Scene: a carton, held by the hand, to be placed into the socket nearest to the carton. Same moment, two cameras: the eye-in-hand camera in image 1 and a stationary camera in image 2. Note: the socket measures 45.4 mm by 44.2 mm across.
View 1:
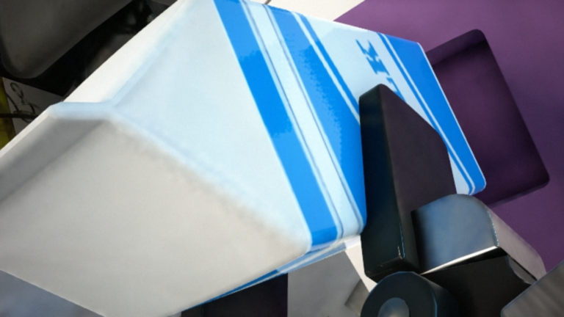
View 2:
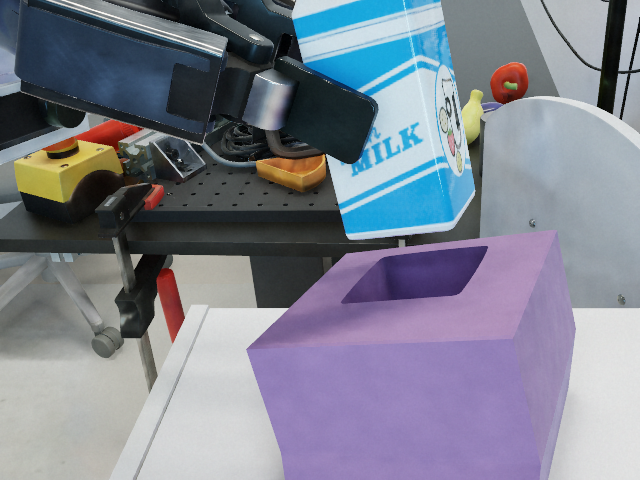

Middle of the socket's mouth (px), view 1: (438, 137)
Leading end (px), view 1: (388, 145)
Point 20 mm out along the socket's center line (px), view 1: (409, 143)
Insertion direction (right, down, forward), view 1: [0.57, -0.10, 0.82]
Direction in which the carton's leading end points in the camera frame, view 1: [0.57, -0.06, 0.82]
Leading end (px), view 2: (413, 218)
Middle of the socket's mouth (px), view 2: (416, 273)
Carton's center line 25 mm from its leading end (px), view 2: (399, 151)
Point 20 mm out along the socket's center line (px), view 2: (403, 221)
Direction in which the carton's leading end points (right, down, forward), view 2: [0.24, 0.93, 0.29]
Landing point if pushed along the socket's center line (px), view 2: (426, 266)
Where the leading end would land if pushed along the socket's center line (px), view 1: (417, 140)
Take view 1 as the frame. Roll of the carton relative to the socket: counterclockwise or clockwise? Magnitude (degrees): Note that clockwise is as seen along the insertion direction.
2 degrees counterclockwise
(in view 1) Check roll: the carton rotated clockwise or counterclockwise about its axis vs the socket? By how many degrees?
2 degrees counterclockwise
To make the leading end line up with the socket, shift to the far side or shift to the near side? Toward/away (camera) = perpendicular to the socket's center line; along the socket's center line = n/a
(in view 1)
Near side
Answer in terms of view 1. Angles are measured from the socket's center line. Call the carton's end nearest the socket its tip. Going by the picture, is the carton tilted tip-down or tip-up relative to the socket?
tip-down
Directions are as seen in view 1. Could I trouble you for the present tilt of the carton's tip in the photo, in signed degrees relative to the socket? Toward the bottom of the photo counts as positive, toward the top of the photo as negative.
+2°
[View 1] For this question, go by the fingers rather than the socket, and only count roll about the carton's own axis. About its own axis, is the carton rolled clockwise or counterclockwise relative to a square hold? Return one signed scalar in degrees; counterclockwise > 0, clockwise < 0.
-1
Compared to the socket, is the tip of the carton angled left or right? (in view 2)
Left.
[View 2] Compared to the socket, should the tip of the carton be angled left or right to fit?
Right.
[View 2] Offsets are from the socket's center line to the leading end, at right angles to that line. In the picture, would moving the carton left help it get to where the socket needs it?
Yes
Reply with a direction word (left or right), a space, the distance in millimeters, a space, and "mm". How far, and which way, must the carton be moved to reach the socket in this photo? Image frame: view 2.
left 4 mm
